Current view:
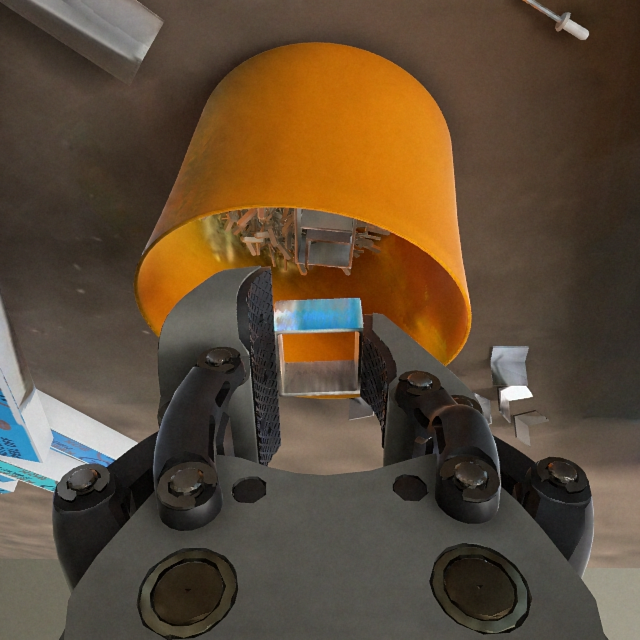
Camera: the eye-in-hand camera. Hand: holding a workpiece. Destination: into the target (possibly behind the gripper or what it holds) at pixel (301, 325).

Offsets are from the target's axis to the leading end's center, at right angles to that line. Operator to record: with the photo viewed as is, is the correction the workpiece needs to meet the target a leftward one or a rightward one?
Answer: Leftward
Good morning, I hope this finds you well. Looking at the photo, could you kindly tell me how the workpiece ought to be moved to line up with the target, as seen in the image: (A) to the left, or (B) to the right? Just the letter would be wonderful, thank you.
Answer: A
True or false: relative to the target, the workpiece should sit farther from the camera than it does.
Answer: True
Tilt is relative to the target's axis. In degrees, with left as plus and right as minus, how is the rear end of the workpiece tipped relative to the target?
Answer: -5°
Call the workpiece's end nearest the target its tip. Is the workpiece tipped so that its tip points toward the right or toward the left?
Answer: Its tip points toward the left.
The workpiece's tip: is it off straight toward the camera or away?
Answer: Away, by 18°.
